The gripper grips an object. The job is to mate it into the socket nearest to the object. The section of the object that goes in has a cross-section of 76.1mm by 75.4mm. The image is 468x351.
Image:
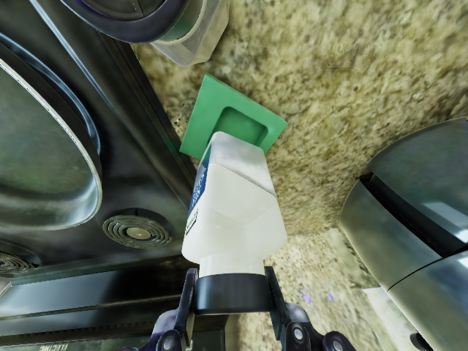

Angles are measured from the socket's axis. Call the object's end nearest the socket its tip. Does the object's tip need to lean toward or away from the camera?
It needs to lean away from the camera.

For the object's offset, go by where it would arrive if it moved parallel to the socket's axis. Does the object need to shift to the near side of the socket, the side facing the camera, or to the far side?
near

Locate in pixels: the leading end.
[229, 158]

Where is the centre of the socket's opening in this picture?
[236, 139]

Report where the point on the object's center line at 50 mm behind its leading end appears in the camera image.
[230, 184]

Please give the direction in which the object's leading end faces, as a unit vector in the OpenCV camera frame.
[-0.04, -0.73, 0.69]

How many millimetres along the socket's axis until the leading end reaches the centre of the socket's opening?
Unclear at this size: roughly 26 to 51 mm. A closer look would help.

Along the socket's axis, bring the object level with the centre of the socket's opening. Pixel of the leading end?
[229, 148]

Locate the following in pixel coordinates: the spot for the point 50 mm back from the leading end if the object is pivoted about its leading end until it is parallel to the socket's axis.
[230, 180]
